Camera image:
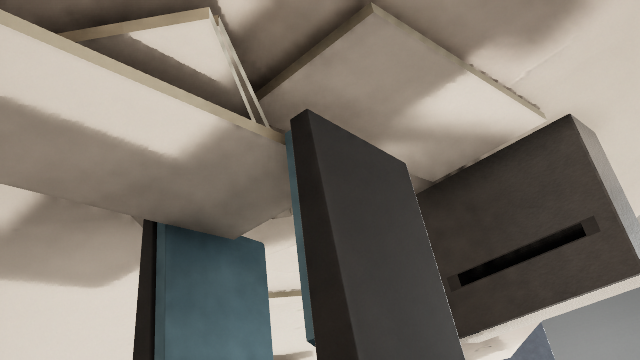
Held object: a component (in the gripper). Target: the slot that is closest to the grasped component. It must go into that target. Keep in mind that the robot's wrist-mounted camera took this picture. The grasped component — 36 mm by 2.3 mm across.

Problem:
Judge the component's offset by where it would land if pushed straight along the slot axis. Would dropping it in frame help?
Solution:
Yes

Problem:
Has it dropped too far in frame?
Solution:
No

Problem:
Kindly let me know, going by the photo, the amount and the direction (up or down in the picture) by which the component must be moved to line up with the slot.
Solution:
Down, 0.8 mm

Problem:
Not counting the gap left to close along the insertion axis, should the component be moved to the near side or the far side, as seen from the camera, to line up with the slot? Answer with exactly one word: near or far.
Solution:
near

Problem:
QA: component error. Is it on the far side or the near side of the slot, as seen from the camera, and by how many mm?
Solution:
Far side, 23.8 mm

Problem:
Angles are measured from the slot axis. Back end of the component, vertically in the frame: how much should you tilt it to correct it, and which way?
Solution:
4°, down
